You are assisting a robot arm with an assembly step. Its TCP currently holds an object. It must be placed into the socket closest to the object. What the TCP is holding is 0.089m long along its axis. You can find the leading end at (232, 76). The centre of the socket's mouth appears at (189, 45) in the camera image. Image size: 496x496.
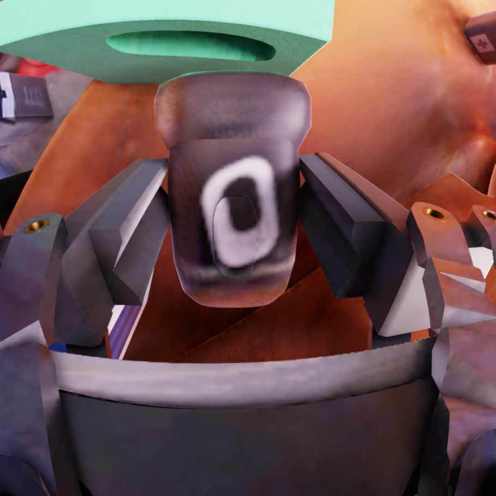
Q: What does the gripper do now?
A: Tilt the object's rear end 8 degrees to the left, pivoting on its leading end. Move the object 16.2 mm to the left and 3.3 mm toward the viewer. Then guide it straight in.
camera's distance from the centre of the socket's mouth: 10.2 cm
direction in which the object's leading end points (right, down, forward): [-0.02, -0.93, -0.37]
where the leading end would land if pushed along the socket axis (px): (235, 53)
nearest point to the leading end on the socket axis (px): (186, 69)
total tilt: 8 degrees
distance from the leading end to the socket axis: 16.5 mm
